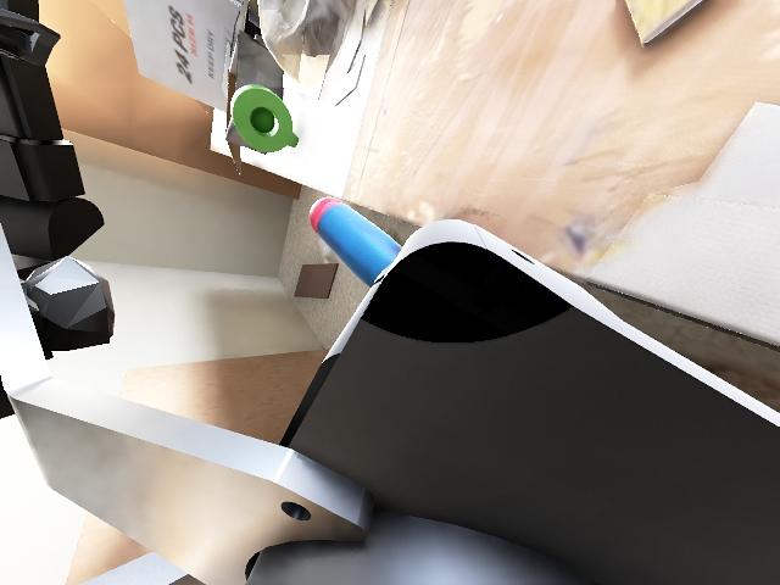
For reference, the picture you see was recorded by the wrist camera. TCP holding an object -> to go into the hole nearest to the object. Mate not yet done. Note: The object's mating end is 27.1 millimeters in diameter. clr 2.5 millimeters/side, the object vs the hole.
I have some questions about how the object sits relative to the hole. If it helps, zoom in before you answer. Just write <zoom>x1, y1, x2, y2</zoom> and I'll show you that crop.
<zoom>200, 30, 480, 310</zoom>
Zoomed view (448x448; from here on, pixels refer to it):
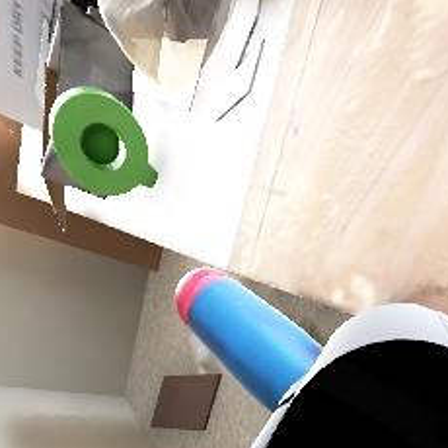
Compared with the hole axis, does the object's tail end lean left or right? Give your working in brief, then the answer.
Leading end at (196, 291)
50 mm back along its center line: (275, 361)
If it were straight, that would be at (243, 360)
The difference has a component of 35.0 px right
At about 2.8 px/mm, that's 35.0 / 2.8 = 12.5 mm
Its tail end leans asin(12.5 / 50) = 14° that way, so its leading end points left
So: Right
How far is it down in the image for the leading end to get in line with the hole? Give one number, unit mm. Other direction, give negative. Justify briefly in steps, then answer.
Leading end at (196, 291), hole at (103, 148)
Gap along the axis ≈ 250.7 mm
Pushed straight in, it lands at (97, 144)
Its miss has a component of 3.9 px up in the image
Scale that way ≈ 1.58 px/mm
Offset = 3.9 / 1.58 = 2.5 mm
So: 2.5
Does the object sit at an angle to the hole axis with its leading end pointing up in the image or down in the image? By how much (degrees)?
Up, 8 degrees
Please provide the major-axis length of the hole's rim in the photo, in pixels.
52 px
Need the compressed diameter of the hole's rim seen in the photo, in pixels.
41 px
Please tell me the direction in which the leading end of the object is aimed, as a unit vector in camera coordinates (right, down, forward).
[-0.67, -0.63, 0.39]
